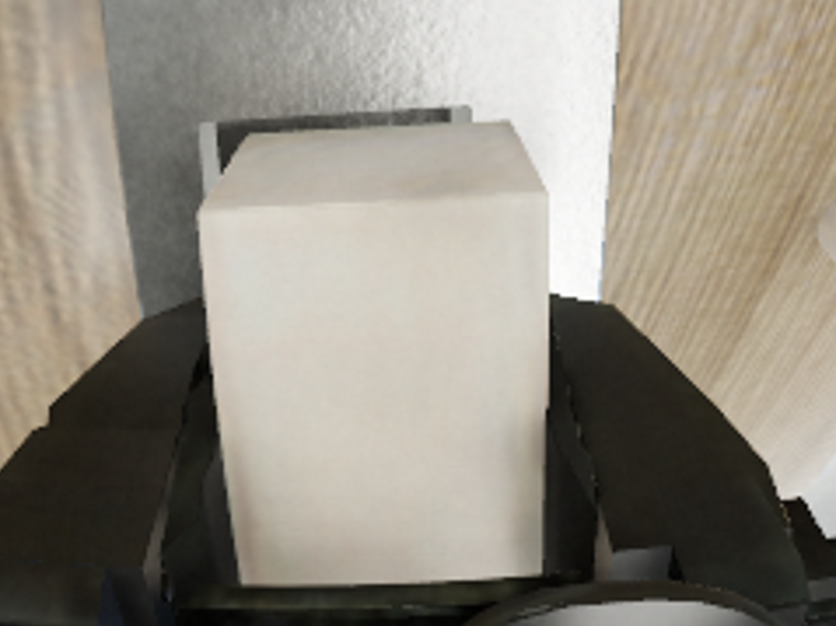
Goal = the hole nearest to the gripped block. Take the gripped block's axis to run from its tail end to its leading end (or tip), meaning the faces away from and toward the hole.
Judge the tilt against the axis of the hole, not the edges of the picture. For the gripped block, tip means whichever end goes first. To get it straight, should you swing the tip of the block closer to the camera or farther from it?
closer

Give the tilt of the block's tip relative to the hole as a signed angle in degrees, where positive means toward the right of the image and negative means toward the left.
+4°

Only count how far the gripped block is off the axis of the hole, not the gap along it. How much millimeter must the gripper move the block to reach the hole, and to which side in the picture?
4.8 mm to the left

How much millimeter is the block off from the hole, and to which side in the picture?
4.8 mm to the right
